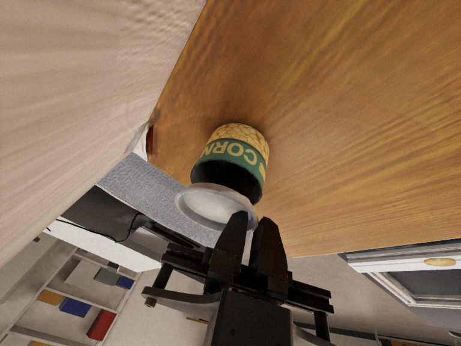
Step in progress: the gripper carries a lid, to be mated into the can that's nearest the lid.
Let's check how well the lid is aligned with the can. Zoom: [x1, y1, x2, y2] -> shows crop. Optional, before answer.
[150, 110, 300, 260]
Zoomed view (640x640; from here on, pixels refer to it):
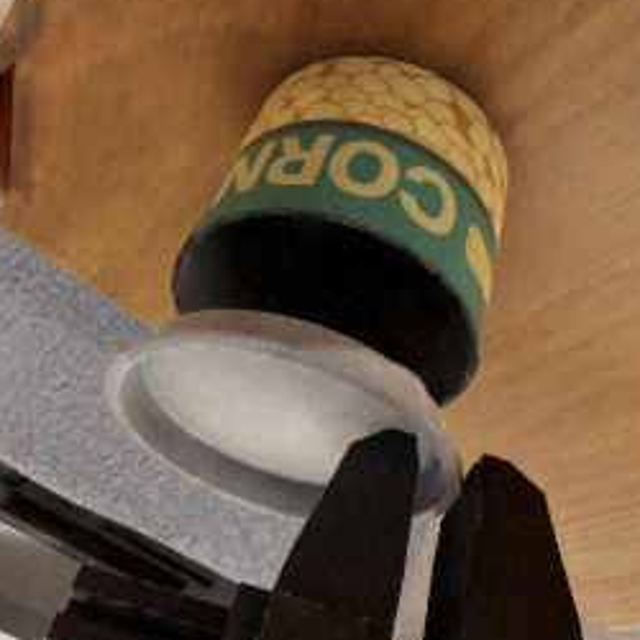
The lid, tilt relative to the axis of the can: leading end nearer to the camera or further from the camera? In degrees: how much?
4° nearer
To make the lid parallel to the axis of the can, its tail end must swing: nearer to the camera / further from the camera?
Nearer
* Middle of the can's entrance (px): (320, 330)
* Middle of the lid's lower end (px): (290, 407)
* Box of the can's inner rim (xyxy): [178, 214, 472, 418]
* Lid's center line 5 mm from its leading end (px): (283, 430)
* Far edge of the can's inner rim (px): (293, 405)
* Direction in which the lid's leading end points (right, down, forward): [0.25, -0.75, 0.62]
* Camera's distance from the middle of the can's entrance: 15.7 cm
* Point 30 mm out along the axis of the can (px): (275, 456)
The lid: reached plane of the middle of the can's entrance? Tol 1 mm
No
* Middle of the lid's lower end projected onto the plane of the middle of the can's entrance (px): (319, 328)
